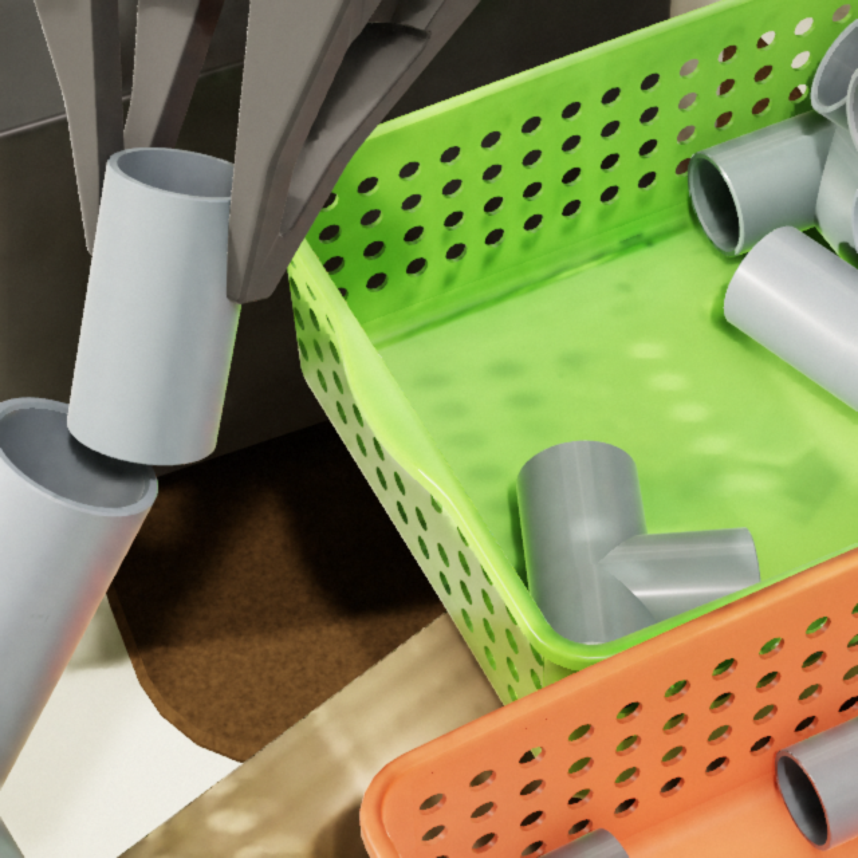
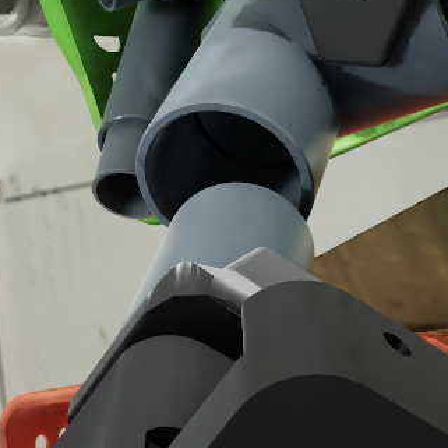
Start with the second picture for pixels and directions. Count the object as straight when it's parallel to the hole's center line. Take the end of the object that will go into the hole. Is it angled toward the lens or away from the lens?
Away from the lens

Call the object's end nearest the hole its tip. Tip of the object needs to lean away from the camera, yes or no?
No

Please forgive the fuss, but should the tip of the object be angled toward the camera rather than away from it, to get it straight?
Yes

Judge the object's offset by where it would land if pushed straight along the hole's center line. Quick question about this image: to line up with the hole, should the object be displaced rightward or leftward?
It should be displaced leftward.

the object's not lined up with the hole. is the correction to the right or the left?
to the left

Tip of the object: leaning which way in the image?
Left

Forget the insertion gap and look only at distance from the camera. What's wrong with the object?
Too far from the camera.
